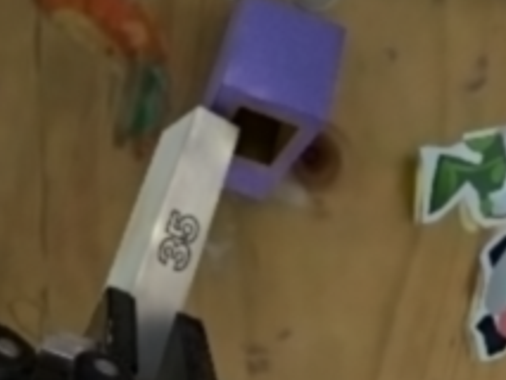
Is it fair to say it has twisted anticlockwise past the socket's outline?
No

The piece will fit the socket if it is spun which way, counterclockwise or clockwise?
counterclockwise

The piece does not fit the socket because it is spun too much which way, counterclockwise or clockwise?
clockwise

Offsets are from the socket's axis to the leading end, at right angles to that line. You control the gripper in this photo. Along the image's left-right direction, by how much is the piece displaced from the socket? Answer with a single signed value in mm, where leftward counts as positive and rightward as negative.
+16 mm

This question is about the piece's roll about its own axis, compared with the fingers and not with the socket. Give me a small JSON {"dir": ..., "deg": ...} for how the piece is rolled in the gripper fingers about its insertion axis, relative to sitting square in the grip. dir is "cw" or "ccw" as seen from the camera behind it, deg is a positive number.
{"dir": "cw", "deg": 8}

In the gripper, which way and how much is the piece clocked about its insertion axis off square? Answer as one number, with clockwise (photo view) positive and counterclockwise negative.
8°
